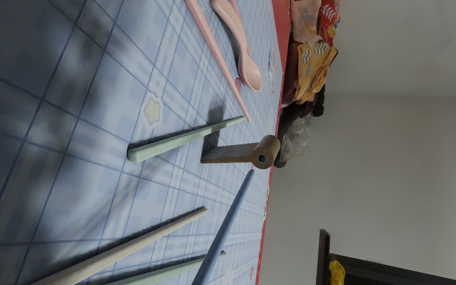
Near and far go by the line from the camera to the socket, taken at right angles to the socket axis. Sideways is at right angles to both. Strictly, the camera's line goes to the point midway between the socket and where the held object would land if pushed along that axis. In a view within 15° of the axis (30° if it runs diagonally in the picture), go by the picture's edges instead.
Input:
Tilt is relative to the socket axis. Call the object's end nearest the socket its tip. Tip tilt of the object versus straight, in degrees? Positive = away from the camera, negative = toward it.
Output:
-10.3°
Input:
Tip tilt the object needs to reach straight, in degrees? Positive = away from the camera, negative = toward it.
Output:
+10.3°
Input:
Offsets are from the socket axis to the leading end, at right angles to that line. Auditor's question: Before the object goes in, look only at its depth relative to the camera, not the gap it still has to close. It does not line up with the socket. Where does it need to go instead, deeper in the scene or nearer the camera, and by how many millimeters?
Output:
Nearer the camera, 1.7 mm
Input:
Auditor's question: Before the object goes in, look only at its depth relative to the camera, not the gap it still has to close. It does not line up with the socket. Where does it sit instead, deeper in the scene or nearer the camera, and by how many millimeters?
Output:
Deeper in the scene, 1.7 mm
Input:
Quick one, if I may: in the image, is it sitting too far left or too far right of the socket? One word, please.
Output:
left
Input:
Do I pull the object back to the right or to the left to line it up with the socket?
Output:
right
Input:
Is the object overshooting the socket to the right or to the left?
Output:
left
